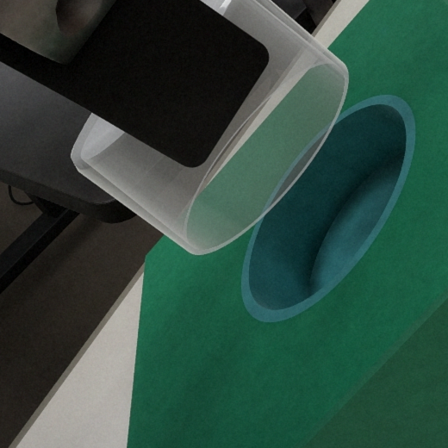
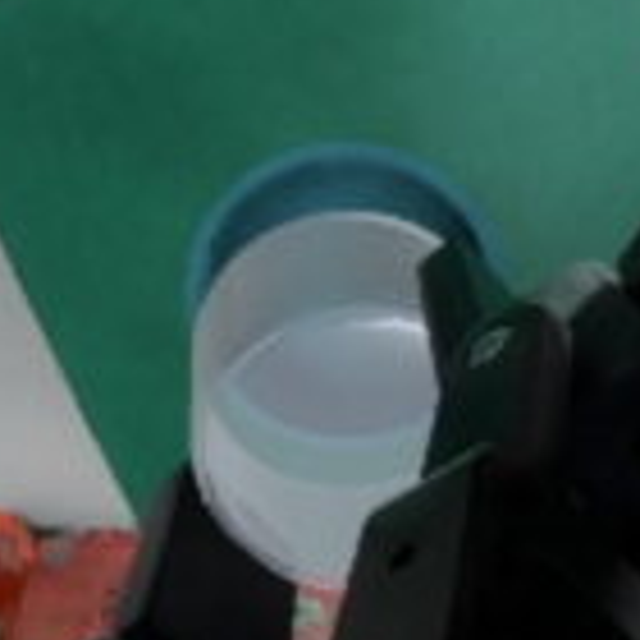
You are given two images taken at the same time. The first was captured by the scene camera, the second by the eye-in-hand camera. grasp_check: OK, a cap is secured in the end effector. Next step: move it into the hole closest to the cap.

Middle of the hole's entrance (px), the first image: (323, 201)
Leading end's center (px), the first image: (264, 152)
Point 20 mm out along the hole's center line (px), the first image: (243, 149)
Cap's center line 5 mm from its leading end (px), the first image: (244, 136)
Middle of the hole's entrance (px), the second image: (346, 304)
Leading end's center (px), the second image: (347, 360)
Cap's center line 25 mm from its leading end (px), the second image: (360, 452)
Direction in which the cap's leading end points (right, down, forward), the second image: [-0.04, -0.38, 0.93]
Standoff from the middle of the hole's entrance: 16.6 mm
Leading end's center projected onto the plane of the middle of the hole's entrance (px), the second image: (347, 316)
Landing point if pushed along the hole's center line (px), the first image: (329, 195)
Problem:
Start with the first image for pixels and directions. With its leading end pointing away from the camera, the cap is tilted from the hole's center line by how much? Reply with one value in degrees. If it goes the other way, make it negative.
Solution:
-1
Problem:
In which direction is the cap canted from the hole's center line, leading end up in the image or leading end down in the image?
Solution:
Down
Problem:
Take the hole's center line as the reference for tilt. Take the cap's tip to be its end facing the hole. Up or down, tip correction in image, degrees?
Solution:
Up 4°
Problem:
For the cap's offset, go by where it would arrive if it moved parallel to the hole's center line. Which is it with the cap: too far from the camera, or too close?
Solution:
Too close to the camera, 1.0 mm.
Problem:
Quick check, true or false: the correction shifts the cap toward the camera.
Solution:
False
